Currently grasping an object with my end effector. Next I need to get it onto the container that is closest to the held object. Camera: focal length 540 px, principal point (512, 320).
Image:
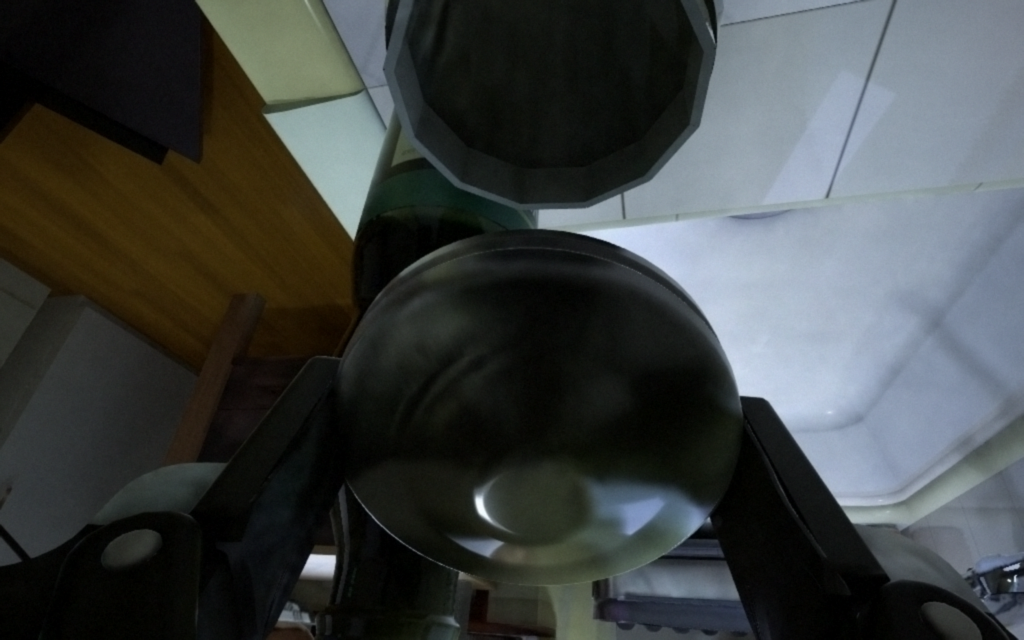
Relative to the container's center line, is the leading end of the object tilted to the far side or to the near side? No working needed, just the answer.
Far side
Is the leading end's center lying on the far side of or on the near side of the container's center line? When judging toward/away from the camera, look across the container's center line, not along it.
Far side
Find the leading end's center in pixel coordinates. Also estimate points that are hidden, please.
(533, 405)
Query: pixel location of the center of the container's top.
(546, 97)
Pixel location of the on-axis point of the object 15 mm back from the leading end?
(531, 463)
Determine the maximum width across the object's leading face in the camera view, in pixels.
378
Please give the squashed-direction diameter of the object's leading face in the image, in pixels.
303
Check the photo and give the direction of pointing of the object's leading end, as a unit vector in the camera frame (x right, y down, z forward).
[0.05, -0.47, 0.88]
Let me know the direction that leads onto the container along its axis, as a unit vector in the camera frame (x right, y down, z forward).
[0.07, -0.84, 0.53]
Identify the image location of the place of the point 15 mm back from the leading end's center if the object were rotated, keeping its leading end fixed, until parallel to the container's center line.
(529, 488)
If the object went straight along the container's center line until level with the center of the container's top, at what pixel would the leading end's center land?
(544, 201)
